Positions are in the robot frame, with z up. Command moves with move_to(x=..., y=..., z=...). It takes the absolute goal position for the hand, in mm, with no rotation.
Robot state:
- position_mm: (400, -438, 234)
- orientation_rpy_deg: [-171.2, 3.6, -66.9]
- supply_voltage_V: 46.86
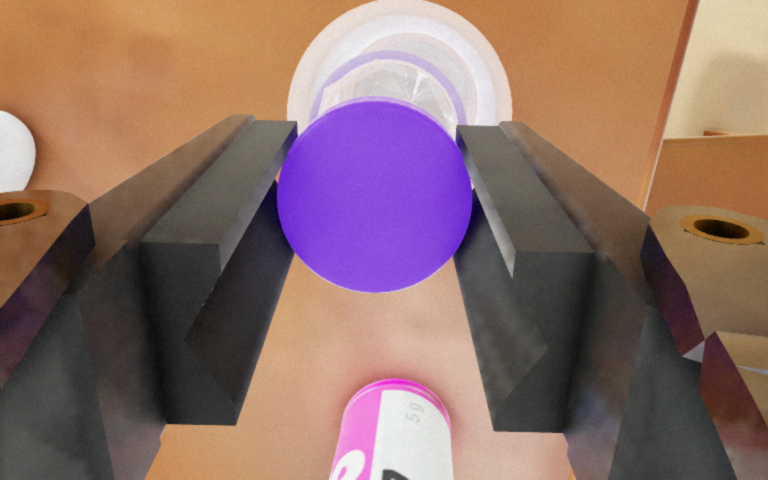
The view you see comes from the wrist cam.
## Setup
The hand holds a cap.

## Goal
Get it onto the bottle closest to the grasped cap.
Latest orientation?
[-171.2, 3.6, -66.9]
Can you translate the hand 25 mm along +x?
move_to(x=425, y=-438, z=234)
